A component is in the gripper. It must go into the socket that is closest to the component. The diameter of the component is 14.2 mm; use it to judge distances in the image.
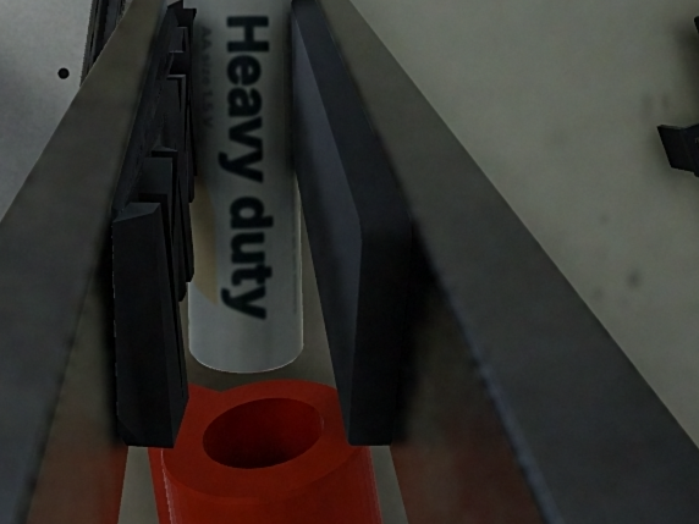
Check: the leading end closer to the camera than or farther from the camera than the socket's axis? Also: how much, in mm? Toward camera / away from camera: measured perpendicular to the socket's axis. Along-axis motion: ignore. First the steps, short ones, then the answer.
Leading end at (246, 352), socket at (262, 430)
Gap along the axis ≈ 11.3 mm
Pushed straight in, it lands at (260, 442)
Its miss has a component of 11.7 px closer to the camera
Scale that way ≈ 4.41 px/mm
Offset = 11.7 / 4.41 = 2.7 mm
Final answer: Closer, 2.7 mm

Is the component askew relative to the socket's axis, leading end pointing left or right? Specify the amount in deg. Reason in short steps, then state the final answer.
Leading end at (246, 352)
30 mm back along its center line: (241, 110)
If it were straight, that would be at (208, 114)
The difference has a component of 33.3 px right
At about 7.92 px/mm, that's 33.3 / 7.92 = 4.2 mm
Its rear end leans asin(4.2 / 30) = 8° that way, so its leading end points left
Final answer: Left, 8 degrees

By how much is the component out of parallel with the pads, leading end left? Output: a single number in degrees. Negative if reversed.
0

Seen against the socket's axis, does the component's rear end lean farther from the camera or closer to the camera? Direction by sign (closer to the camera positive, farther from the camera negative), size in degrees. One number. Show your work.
If it were straight, the component would be seen about 67° from end-on
It's seen about 68° from end-on
Its rear end leans 68 - 67 = 1° farther from the camera, so its leading end points closer to the camera
Final answer: -1
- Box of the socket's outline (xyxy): [202, 397, 323, 468]
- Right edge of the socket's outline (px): (322, 418)
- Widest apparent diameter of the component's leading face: 114 px
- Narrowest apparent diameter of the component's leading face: 47 px
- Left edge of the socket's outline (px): (202, 441)
